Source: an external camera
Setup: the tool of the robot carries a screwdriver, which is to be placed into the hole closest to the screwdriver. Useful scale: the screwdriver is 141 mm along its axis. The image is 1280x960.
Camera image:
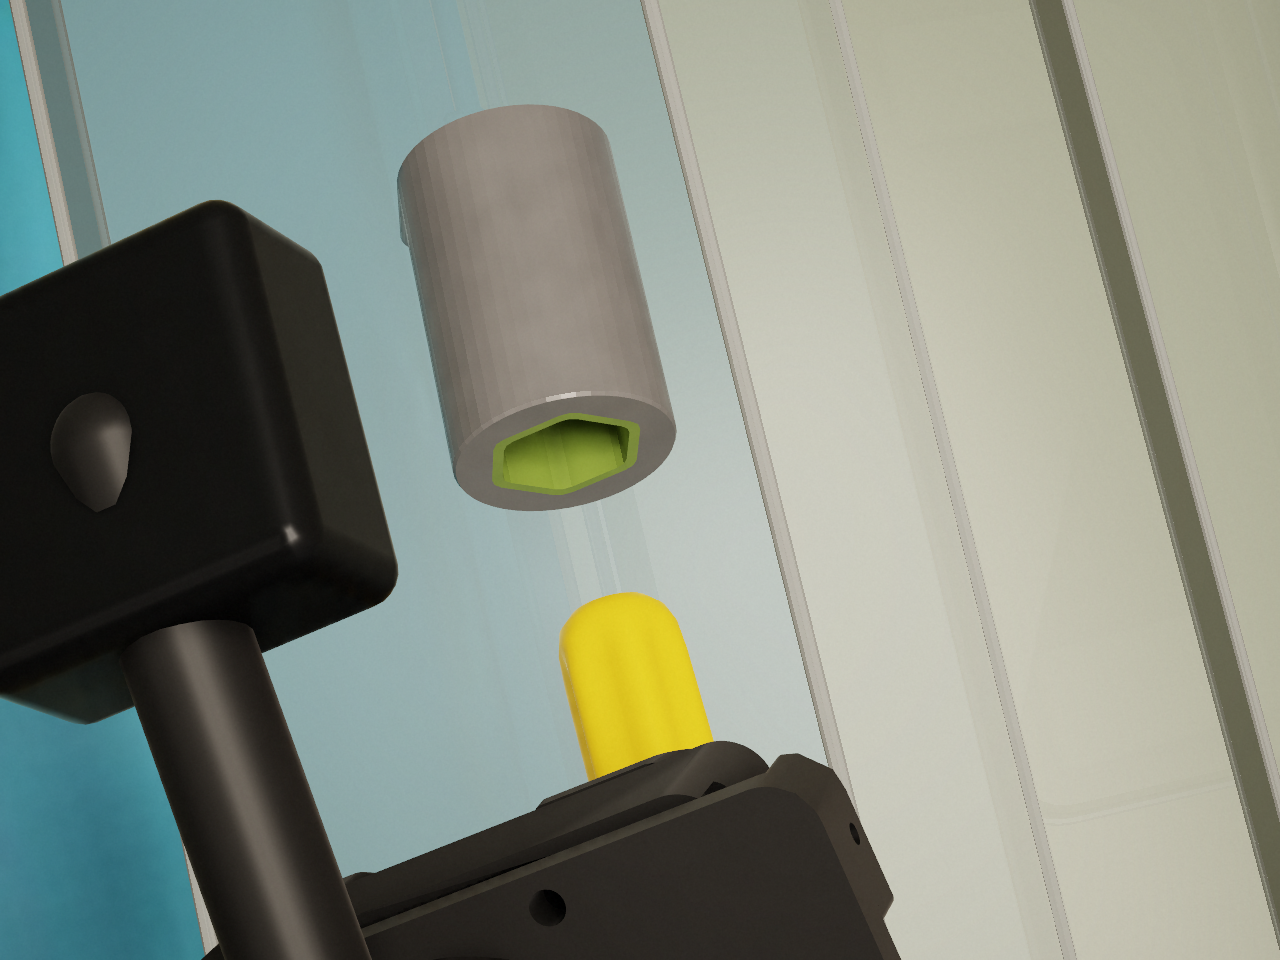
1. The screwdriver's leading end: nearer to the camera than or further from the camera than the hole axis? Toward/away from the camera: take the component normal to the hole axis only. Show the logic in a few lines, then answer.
Leading end at (608,603), hole at (565,454)
Gap along the axis ≈ 25.0 mm
Pushed straight in, it lands at (574,448)
Its miss has a component of 4.6 px nearer to the camera
Scale that way ≈ 3.43 px/mm
Offset = 4.6 / 3.43 = 1.3 mm
Answer: Nearer

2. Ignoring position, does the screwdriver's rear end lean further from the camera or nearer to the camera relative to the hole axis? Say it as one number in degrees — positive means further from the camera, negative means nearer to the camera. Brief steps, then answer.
Leading end at (608,603)
10 mm back along its center line: (626,670)
If it were straight, that would be at (622,668)
The difference has a component of 3.3 px further from the camera
At about 3.14 px/mm, that's 3.3 / 3.14 = 1.1 mm
Its rear end leans asin(1.1 / 10) = 6° that way, so its leading end points nearer to the camera
Answer: 6

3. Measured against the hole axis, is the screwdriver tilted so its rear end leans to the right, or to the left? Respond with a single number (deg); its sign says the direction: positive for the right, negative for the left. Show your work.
Leading end at (608,603)
10 mm back along its center line: (626,670)
If it were straight, that would be at (622,668)
The difference has a component of 3.5 px to the right
At about 7.34 px/mm, that's 3.5 / 7.34 = 0.5 mm
Its rear end leans asin(0.5 / 10) = 3° that way, so its leading end points to the left
Answer: 3

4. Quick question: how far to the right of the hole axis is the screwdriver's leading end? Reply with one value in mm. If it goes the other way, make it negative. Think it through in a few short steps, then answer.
Leading end at (608,603), hole at (565,454)
Gap along the axis ≈ 25.0 mm
Pushed straight in, it lands at (574,448)
Its miss has a component of 9.9 px to the right
Scale that way ≈ 7.09 px/mm
Offset = 9.9 / 7.09 = 1.4 mm
Answer: 1.4
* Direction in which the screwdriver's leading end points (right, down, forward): [-0.25, -0.89, 0.38]
